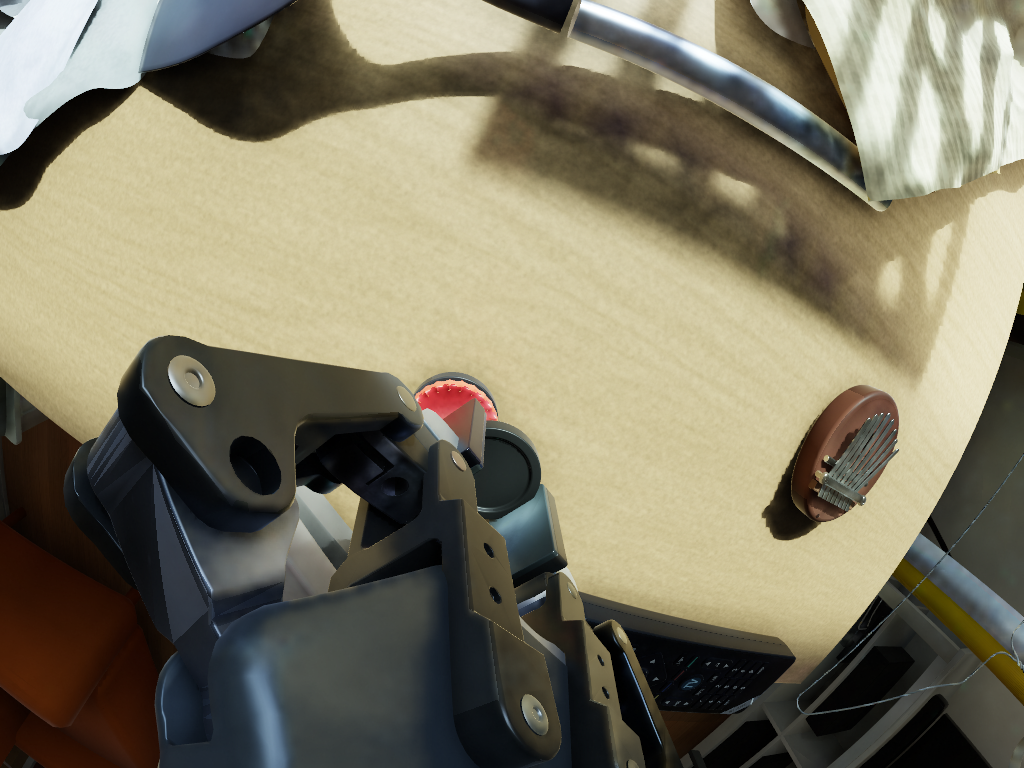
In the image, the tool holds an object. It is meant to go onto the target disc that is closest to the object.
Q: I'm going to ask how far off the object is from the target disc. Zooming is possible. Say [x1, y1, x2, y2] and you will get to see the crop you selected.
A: [370, 320, 620, 570]
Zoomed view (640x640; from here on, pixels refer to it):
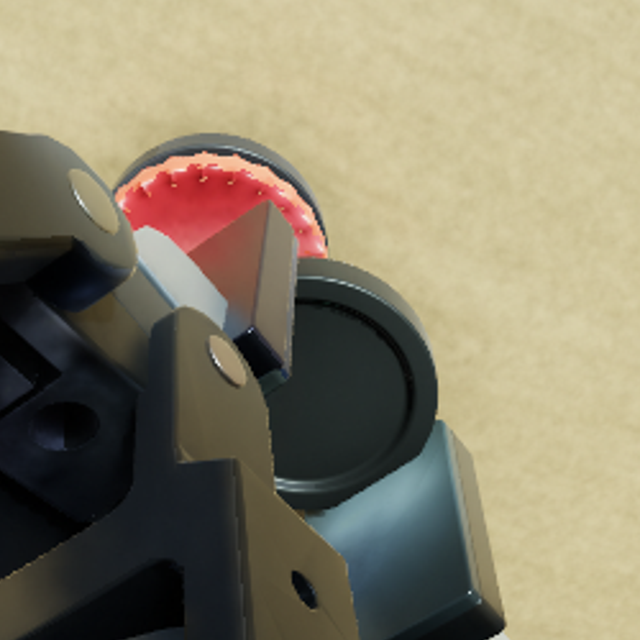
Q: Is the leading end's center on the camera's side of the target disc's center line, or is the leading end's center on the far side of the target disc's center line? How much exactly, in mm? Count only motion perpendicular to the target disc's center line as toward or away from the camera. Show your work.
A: Leading end at (305, 375), target disc at (206, 283)
Gap along the axis ≈ 10.3 mm
Pushed straight on, it lands at (302, 341)
Its miss has a component of 57.1 px away from the camera
Scale that way ≈ 7.04 px/mm
Offset = 57.1 / 7.04 = 8.1 mm
So: far side, 8.1 mm
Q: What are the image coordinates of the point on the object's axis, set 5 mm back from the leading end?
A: (304, 394)
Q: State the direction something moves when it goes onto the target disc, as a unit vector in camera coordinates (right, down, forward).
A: [-0.09, -0.27, 0.96]
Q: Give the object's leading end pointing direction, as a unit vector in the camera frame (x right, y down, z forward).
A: [-0.02, -0.28, 0.96]
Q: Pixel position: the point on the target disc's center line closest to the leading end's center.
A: (203, 314)
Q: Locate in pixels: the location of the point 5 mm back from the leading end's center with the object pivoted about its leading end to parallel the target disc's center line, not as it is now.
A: (307, 393)
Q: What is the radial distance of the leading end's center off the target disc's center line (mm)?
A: 14.9 mm
